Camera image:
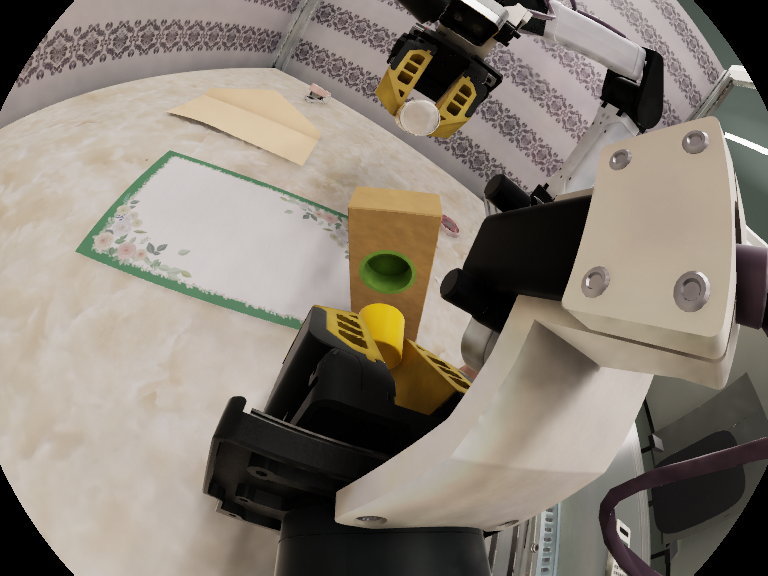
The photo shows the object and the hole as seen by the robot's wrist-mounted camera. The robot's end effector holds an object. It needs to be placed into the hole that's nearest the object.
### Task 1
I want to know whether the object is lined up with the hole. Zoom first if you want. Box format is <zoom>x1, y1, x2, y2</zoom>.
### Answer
<zoom>290, 200, 460, 370</zoom>
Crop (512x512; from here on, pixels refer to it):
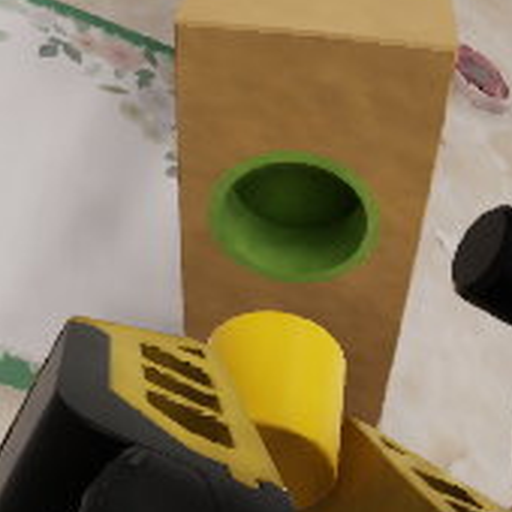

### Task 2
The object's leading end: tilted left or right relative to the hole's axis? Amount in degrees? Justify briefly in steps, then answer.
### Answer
Leading end at x=274, y=362
10 mm back along its center line: x=268, y=404
If it were straight, that would be at x=268, y=406
The difference has a component of 0.4 px left
At about 5.83 px/mm, that's 0.4 / 5.83 = 0.1 mm
Its tail end leans asin(0.1 / 10) = 1° that way, so its leading end points right
Answer: right, 1°

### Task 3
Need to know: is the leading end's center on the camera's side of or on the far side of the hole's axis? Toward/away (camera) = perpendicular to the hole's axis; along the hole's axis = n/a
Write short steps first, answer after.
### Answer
Leading end at x=274, y=362, hole at x=293, y=221
Gap along the axis ≈ 35.7 mm
Pushed straight in, it lands at x=292, y=231
Its miss has a component of 10.2 px away from the camera
Scale that way ≈ 3.63 px/mm
Offset = 10.2 / 3.63 = 2.8 mm
Answer: far side

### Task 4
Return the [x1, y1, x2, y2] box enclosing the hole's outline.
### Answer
[220, 162, 367, 274]

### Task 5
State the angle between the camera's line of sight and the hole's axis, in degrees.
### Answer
41°

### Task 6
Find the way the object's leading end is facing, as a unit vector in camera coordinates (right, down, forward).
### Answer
[0.10, -0.64, 0.77]

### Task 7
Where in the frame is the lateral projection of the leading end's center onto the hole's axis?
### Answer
x=275, y=352

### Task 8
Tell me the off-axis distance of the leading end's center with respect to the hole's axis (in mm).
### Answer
2.8 mm
